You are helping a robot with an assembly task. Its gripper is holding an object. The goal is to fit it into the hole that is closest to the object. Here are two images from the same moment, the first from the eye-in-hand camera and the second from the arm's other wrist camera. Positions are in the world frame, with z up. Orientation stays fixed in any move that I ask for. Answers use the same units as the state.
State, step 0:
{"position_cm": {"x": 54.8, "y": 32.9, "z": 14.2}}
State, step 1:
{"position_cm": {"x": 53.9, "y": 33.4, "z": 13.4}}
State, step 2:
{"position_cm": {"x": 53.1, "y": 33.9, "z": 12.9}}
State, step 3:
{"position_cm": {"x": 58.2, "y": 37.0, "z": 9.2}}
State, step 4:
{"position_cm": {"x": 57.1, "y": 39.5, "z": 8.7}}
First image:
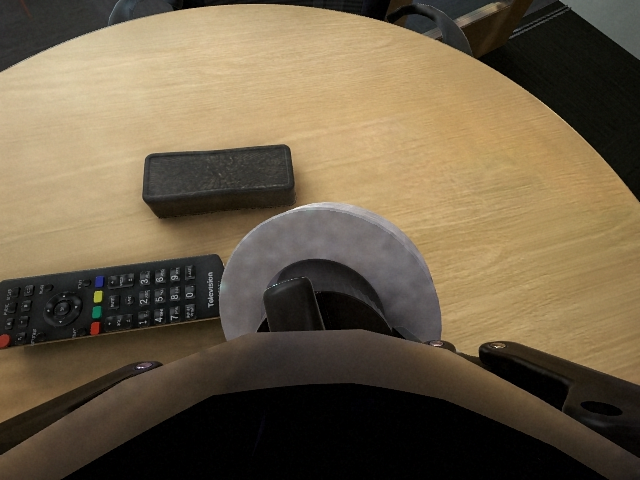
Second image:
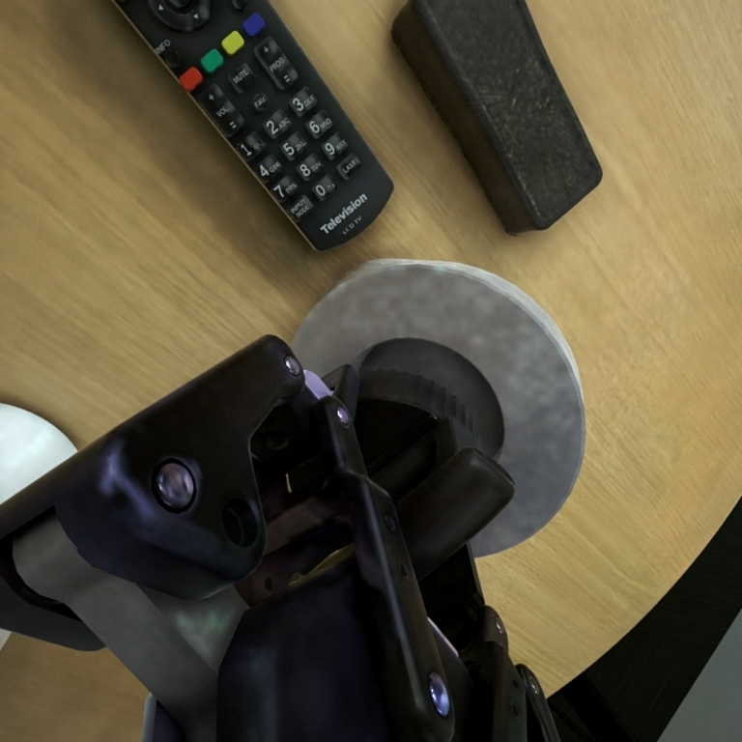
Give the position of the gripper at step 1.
{"x": 53.9, "y": 33.4, "z": 13.4}

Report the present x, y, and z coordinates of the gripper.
{"x": 57.1, "y": 39.5, "z": 8.7}
